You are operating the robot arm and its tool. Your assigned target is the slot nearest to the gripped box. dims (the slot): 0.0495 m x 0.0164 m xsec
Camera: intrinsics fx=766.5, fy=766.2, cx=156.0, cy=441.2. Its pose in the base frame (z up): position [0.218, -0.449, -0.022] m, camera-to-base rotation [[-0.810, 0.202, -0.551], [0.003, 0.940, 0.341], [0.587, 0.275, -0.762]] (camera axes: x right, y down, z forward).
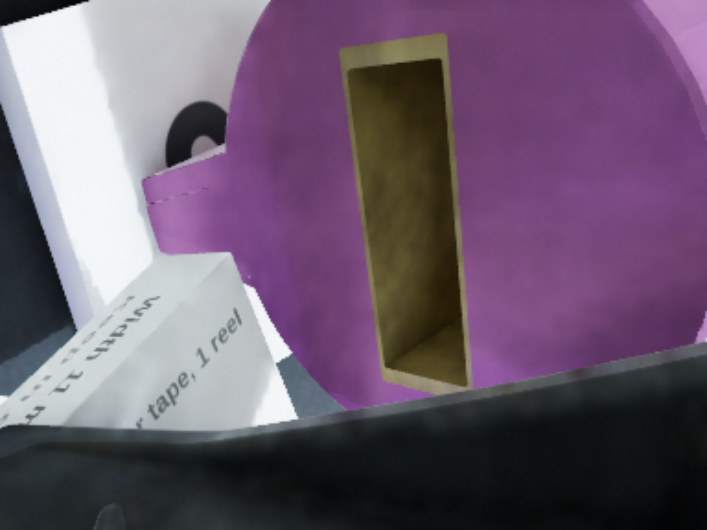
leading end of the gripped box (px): [246, 373]
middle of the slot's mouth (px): [410, 236]
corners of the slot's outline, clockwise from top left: [345, 69], [443, 55], [467, 387], [384, 368]
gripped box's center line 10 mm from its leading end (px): [216, 409]
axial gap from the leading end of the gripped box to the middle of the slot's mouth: 20.2 mm
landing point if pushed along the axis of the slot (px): [324, 324]
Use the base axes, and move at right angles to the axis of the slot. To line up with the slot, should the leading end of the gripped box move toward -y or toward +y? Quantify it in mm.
17.6 mm -y
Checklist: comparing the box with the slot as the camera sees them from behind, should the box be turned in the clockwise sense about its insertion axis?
Yes
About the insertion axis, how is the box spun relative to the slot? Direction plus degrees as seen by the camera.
CCW 2°
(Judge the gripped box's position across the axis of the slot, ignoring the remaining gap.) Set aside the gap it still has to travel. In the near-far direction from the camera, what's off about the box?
It's too far from the camera.
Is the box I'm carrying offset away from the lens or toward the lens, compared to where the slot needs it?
It's offset away from the lens.
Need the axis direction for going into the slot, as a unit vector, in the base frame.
[-0.95, -0.31, 0.00]
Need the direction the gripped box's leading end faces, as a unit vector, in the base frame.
[-0.87, -0.45, -0.22]
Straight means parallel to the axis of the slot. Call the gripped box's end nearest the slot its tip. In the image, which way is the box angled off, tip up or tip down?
Tip up
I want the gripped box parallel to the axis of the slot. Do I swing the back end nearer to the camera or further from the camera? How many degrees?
7° further
